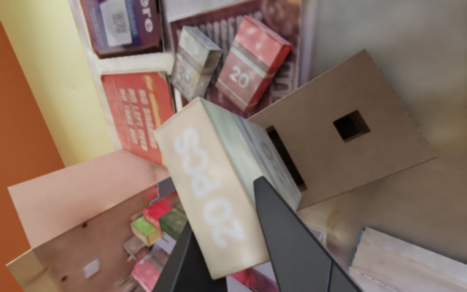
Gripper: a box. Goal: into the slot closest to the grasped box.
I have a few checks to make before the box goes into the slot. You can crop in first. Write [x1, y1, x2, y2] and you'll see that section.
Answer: [170, 100, 340, 270]
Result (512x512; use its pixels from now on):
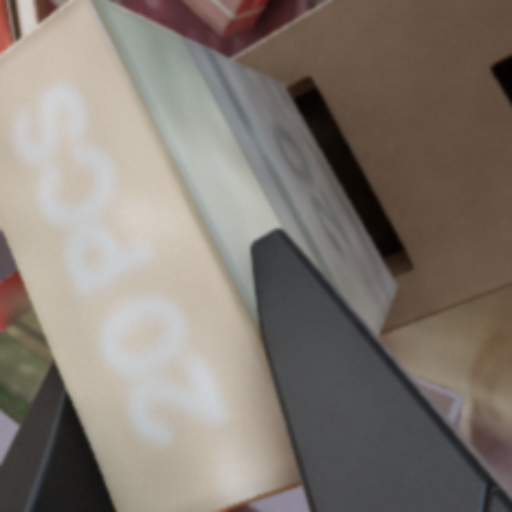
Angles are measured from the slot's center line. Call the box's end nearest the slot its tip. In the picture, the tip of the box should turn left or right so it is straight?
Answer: left
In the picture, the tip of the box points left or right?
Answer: right
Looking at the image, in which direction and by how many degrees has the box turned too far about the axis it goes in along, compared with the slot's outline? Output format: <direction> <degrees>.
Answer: counterclockwise 2
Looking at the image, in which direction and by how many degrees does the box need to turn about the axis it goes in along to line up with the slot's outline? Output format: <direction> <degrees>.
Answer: clockwise 2
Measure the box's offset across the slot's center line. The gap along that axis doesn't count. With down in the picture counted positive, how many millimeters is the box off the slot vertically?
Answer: 2 mm
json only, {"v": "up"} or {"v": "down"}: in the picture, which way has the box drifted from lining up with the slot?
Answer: {"v": "down"}
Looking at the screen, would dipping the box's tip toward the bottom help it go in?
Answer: No
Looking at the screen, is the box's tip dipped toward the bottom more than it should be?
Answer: Yes
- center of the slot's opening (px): (318, 189)
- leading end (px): (295, 203)
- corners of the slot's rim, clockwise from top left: (231, 118), (310, 74), (415, 268), (327, 305)
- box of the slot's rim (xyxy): [231, 74, 415, 305]
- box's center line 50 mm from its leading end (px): (222, 223)
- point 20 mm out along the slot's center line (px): (306, 199)
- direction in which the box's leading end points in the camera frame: [0.40, 0.04, 0.91]
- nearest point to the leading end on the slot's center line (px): (310, 196)
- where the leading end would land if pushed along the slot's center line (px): (305, 196)
